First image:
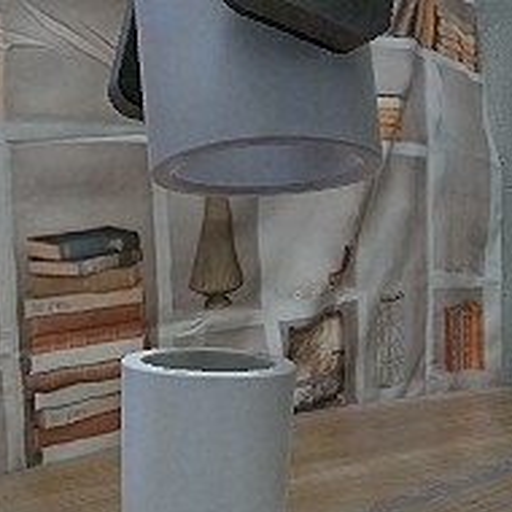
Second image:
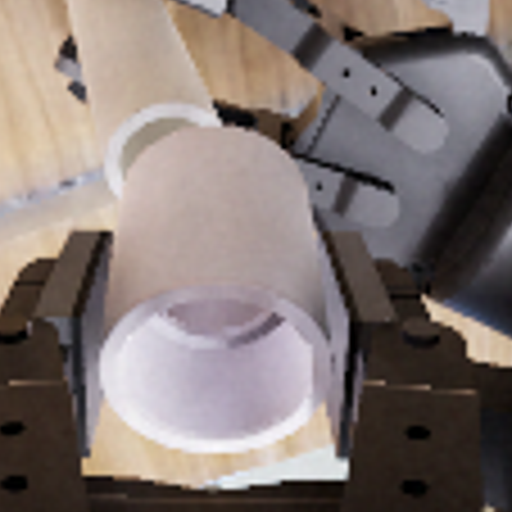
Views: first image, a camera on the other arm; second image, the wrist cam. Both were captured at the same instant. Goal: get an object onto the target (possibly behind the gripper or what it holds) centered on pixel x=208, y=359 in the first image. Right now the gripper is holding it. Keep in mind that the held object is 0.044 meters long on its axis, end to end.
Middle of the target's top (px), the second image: (168, 161)
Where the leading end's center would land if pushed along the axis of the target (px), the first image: (260, 360)
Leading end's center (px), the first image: (267, 172)

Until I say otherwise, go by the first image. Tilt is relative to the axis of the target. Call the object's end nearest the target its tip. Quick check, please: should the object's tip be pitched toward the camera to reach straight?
No

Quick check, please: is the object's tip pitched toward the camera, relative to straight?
Yes
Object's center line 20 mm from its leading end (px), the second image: (215, 274)
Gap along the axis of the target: 29.3 mm
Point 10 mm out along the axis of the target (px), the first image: (209, 295)
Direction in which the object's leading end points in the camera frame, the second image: [0.04, -0.61, 0.79]
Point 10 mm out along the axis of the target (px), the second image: (176, 186)
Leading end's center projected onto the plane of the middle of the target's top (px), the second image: (184, 130)
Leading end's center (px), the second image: (214, 206)
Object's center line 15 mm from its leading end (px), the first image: (258, 82)

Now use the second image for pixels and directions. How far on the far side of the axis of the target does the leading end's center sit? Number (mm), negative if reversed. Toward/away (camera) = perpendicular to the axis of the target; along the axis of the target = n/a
-5.8

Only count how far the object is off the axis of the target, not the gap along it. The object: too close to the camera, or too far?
Too close
